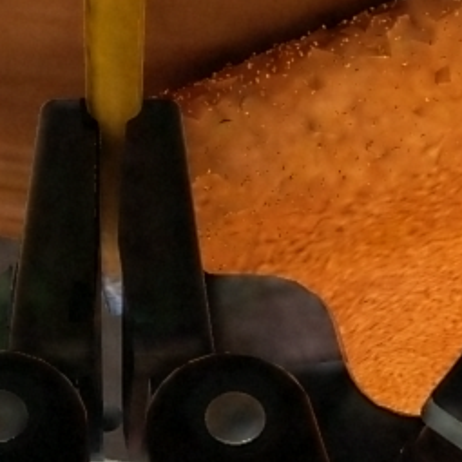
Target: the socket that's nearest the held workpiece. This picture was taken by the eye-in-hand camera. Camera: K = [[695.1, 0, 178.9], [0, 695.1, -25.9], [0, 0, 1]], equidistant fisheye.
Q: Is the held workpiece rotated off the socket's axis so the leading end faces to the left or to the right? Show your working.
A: Leading end at (116, 306)
50 mm back along its center line: (113, 55)
If it were straight, that would be at (148, 40)
The difference has a component of 32.1 px to the left
At about 9.12 px/mm, that's 32.1 / 9.12 = 3.5 mm
Its tail end leans asin(3.5 / 50) = 4° that way, so its leading end points to the right
Answer: right

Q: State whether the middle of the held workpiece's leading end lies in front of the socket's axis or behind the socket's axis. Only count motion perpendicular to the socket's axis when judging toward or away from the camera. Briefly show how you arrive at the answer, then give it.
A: Leading end at (116, 306), socket at (104, 416)
Gap along the axis ≈ 33.2 mm
Pushed straight in, it lands at (105, 401)
Its miss has a component of 15.4 px away from the viewer
Scale that way ≈ 4.41 px/mm
Offset = 15.4 / 4.41 = 3.5 mm
Answer: behind

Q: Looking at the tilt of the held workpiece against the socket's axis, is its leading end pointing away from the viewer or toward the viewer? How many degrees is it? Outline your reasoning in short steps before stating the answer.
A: If it were straight, the held workpiece would be seen about 36° from end-on
It's seen about 32° from end-on
Its tail end leans 36 - 32 = 4° toward the viewer, so its leading end points away from the viewer
Answer: 4° away

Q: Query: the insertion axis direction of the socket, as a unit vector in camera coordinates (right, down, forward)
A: [-0.13, 0.89, 0.45]
